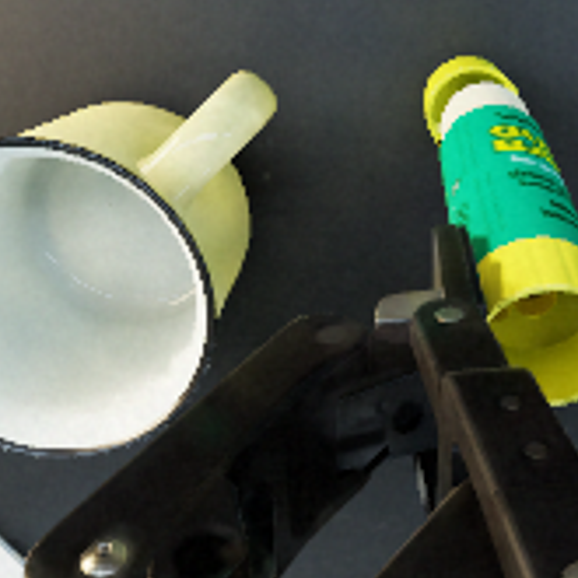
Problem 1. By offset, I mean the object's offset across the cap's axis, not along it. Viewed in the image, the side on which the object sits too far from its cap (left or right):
Right

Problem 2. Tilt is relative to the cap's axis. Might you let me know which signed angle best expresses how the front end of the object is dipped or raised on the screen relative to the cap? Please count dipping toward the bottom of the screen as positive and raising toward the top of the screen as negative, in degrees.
-12°
